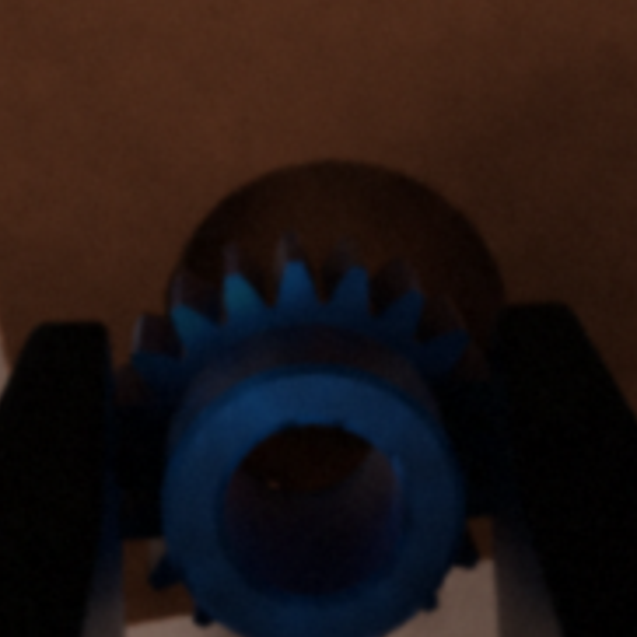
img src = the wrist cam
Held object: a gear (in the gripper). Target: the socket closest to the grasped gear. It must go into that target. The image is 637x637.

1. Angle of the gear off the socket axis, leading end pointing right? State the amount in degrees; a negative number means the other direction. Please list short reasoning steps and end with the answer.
Leading end at [301, 415]
20 mm back along its center line: [313, 510]
If it were straight, that would be at [274, 522]
The difference has a component of 38.6 px right
At about 19.79 px/mm, that's 38.6 / 19.79 = 2.0 mm
Its back end leans asin(2.0 / 20) = 6° that way, so its leading end points left
Final answer: -6
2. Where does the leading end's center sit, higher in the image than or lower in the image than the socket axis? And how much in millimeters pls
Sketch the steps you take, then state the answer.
Leading end at [301, 415], socket at [335, 331]
Gap along the axis ≈ 31.8 mm
Pushed straight in, it lands at [331, 294]
Its miss has a component of 36.8 px up in the image
Scale that way ≈ 13.86 px/mm
Offset = 36.8 / 13.86 = 2.7 mm
Final answer: 2.7 mm higher
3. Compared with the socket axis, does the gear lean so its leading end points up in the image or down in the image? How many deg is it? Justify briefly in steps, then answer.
Leading end at [301, 415]
20 mm back along its center line: [313, 510]
If it were straight, that would be at [274, 522]
The difference has a component of 12.8 px up in the image
At about 18.89 px/mm, that's 12.8 / 18.89 = 0.7 mm
Its back end leans asin(0.7 / 20) = 2° that way, so its leading end points down in the image
Final answer: 2 degrees down
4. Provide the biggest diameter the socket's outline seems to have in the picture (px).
348
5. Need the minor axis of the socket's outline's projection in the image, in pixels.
334
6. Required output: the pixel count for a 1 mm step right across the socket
14.2
